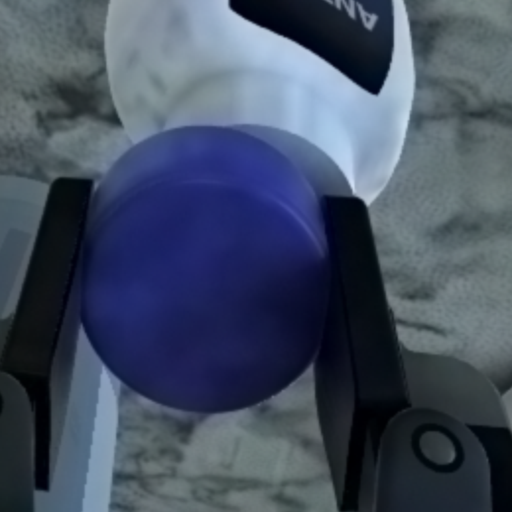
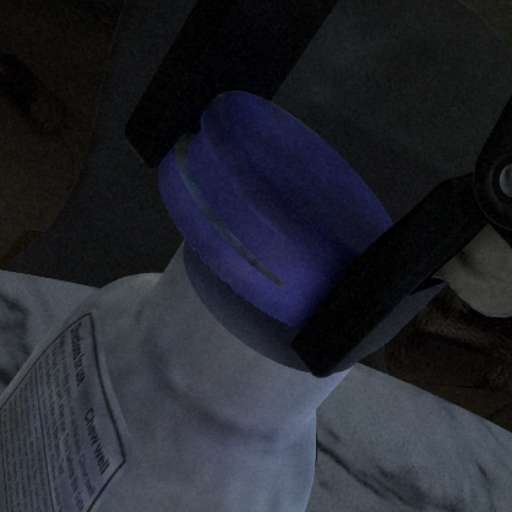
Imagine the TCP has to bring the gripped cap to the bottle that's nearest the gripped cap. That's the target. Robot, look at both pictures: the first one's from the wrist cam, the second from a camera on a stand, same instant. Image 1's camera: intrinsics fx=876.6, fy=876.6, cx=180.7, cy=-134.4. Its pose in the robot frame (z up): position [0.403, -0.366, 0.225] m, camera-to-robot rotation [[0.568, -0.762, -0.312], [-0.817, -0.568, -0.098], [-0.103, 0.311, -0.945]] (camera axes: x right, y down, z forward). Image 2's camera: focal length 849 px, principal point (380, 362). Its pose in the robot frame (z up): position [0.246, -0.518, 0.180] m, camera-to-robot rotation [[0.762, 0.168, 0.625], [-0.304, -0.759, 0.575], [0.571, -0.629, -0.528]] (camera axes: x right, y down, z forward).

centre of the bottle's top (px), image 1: (251, 216)
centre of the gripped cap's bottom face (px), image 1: (205, 239)
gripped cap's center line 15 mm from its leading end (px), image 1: (204, 297)
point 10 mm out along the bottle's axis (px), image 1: (249, 260)
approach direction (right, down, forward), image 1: [0.10, -0.31, 0.94]
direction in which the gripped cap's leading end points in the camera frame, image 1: [0.04, -0.14, 0.99]
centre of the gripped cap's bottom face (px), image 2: (258, 242)
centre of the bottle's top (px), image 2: (279, 290)
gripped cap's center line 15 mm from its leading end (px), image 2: (318, 177)
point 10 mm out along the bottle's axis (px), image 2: (311, 248)
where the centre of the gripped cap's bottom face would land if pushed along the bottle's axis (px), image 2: (245, 261)
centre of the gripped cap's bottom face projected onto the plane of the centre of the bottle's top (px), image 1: (207, 220)
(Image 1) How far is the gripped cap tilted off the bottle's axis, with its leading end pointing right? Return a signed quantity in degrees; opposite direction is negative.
-3
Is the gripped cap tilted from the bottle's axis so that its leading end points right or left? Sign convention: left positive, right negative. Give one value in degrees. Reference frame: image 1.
3
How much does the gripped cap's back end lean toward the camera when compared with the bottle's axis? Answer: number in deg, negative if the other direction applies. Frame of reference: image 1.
10
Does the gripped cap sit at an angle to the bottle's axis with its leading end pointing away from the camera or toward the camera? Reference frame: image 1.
away
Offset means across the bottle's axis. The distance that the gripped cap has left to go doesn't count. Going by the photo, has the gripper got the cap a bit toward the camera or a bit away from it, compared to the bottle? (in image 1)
A bit away from the camera, 1.8 mm.
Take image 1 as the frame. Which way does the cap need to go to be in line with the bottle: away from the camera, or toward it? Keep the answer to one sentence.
It needs to go toward the camera.
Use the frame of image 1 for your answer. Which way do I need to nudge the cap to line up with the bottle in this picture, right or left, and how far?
Right, 7.2 mm
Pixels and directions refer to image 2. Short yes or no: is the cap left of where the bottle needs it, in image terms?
Yes
